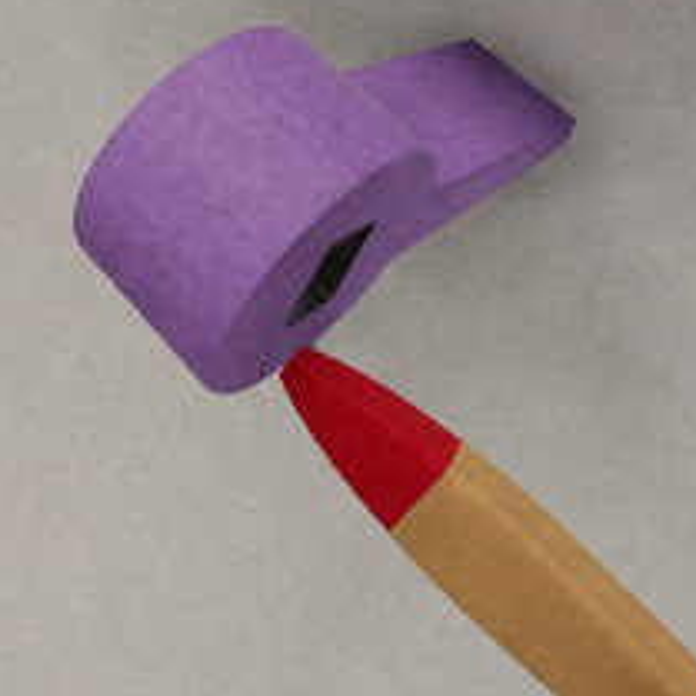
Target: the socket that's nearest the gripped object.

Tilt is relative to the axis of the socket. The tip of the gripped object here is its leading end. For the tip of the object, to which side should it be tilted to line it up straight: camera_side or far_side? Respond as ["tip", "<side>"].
["tip", "far_side"]
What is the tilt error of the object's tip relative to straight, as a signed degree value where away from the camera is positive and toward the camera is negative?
-12°
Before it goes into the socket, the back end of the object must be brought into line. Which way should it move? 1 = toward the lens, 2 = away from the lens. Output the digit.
1
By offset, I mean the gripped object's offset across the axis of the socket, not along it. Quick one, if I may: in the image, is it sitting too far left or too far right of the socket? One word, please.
left
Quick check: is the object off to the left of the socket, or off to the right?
It's off to the left.
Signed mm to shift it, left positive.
-9.9 mm
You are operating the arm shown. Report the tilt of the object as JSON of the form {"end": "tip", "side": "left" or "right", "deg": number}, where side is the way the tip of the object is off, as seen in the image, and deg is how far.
{"end": "tip", "side": "left", "deg": 3}
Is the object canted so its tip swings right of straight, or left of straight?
Left
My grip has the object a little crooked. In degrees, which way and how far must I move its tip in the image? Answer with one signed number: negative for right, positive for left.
-3°
